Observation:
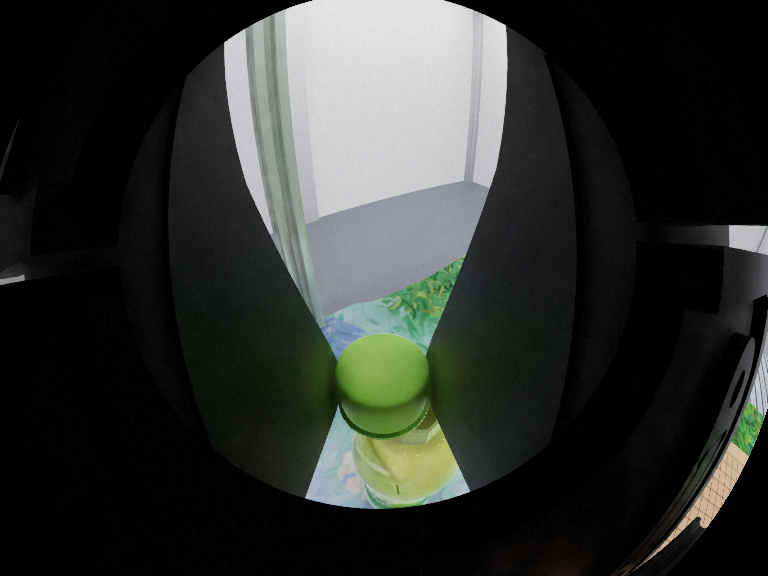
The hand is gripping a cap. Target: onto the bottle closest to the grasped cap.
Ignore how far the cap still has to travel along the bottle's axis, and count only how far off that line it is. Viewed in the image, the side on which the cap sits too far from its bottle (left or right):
Left
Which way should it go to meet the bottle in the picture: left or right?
Right
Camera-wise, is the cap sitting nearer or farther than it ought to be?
nearer
